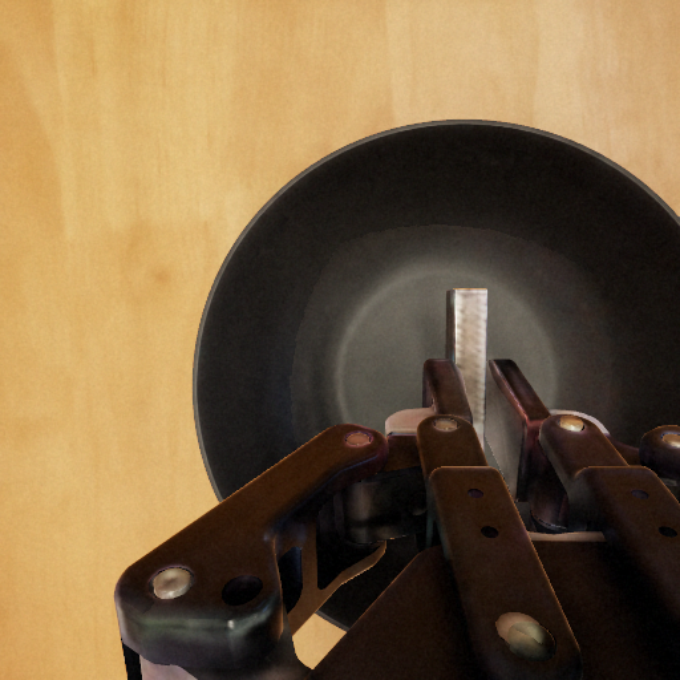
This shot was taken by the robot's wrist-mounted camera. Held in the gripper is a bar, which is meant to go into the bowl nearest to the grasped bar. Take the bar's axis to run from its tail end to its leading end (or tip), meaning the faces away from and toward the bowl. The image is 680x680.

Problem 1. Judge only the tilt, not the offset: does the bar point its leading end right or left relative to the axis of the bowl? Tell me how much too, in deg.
Left, 7°

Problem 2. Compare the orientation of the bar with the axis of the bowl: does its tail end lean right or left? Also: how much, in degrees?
Right, 7°

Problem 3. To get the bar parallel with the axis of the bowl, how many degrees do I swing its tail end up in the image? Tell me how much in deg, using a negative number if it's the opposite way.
5

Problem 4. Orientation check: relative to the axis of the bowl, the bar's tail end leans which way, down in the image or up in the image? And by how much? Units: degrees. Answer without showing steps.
Down, 5°
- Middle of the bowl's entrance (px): (453, 385)
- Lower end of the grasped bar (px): (460, 387)
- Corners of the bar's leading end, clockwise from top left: (445, 290), (477, 290), (474, 484), (443, 484)
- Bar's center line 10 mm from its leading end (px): (467, 392)

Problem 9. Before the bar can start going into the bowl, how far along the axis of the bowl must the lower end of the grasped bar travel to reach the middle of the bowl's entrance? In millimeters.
Hard to tell when looking along the axis: about 10 to 31 mm. A look from the side would help.
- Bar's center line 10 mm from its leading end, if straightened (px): (462, 389)
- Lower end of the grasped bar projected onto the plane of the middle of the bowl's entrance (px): (457, 386)
